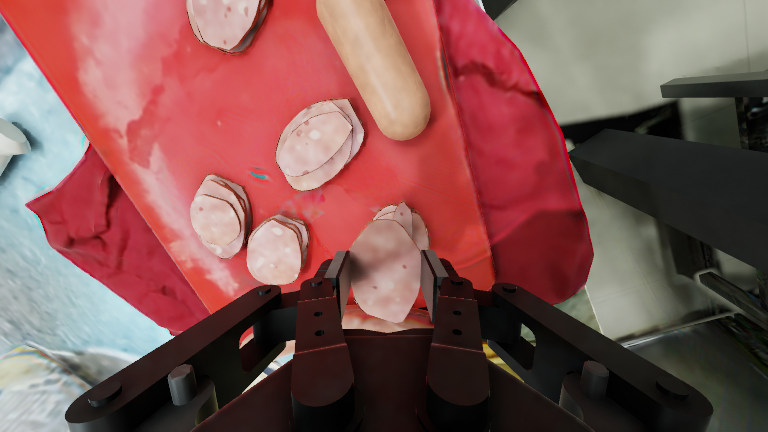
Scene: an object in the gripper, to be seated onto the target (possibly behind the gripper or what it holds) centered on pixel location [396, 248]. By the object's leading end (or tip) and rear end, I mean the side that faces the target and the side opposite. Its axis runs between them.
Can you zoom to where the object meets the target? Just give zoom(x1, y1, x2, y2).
zoom(270, 130, 490, 350)
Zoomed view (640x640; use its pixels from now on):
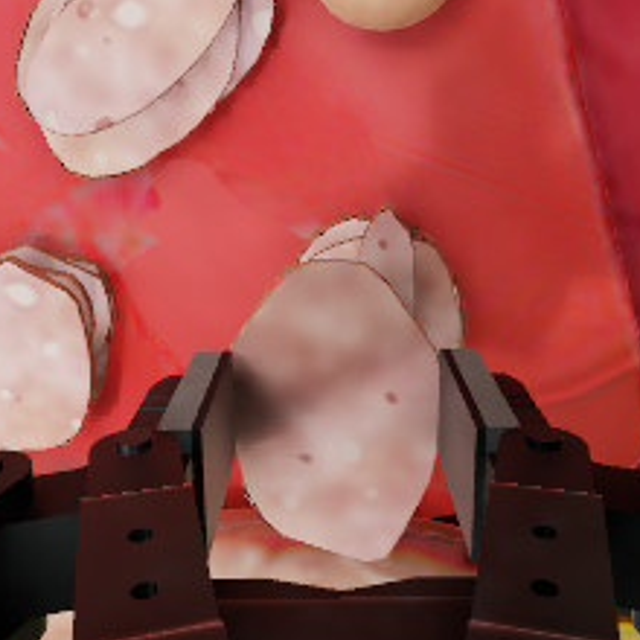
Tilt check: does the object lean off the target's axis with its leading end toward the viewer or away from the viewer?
away
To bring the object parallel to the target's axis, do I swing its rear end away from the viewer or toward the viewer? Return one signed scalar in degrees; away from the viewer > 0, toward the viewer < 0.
8
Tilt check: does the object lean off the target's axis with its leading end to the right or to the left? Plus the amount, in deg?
left, 6°
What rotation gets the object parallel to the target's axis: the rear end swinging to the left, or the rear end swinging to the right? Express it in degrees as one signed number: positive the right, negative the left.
-6
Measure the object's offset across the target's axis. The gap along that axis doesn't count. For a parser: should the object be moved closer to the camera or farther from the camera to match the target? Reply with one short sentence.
It should be moved farther from the camera.
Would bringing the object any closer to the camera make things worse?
Yes
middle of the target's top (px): (366, 343)
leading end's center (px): (334, 413)
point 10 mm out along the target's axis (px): (363, 364)
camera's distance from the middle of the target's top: 20.1 cm
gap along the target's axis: 0.0441 m
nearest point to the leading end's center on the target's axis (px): (351, 453)
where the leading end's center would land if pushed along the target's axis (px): (353, 310)
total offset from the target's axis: 0.0098 m
